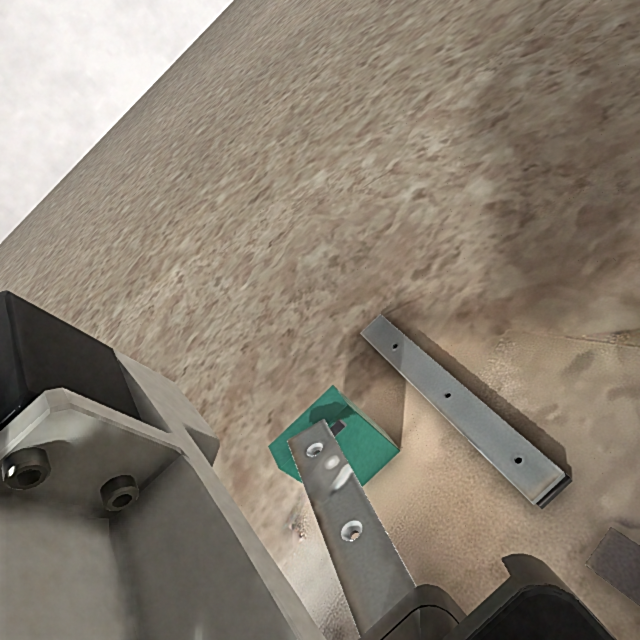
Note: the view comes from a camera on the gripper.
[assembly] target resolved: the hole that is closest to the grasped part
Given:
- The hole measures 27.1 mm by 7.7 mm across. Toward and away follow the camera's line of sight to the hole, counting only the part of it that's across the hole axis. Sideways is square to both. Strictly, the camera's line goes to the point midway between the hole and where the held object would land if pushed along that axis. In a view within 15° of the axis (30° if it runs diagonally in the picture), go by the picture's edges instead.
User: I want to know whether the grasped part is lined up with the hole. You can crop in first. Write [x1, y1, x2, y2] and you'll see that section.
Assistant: [210, 350, 450, 590]
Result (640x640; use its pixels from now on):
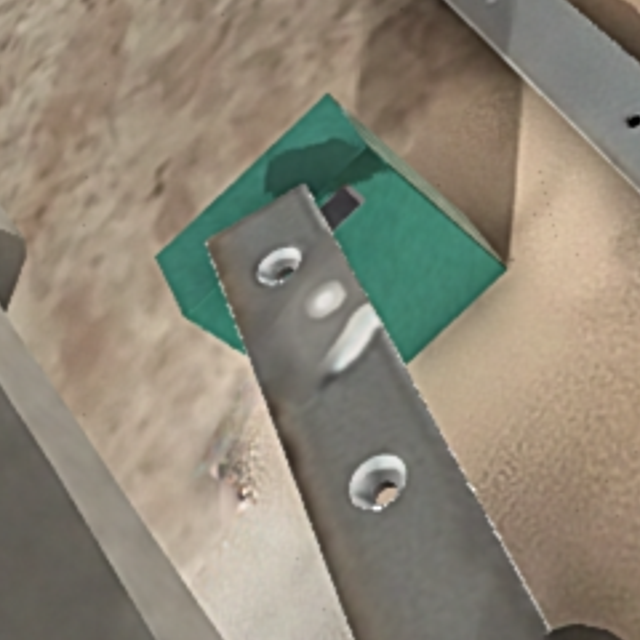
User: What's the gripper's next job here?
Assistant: Tilt the grasped part's tail end 3° right and 13° away from the camera, pivoting on its leading end. Roll it 15° counterclockwise, as seen from its tail end. Shift the grasped part 6.5 mm right and 16.1 mm away from the camera. Then guide it straight in.
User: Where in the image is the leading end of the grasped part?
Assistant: [258, 218]
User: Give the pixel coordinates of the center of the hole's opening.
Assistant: [306, 238]
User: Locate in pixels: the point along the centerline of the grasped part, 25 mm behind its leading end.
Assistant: [288, 284]
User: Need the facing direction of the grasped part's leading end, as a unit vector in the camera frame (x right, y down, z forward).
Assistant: [-0.26, -0.29, 0.92]
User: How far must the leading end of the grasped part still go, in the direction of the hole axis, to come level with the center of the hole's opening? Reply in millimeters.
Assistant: 2.6 mm
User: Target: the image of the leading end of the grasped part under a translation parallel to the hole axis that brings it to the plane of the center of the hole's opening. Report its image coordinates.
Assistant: [253, 210]
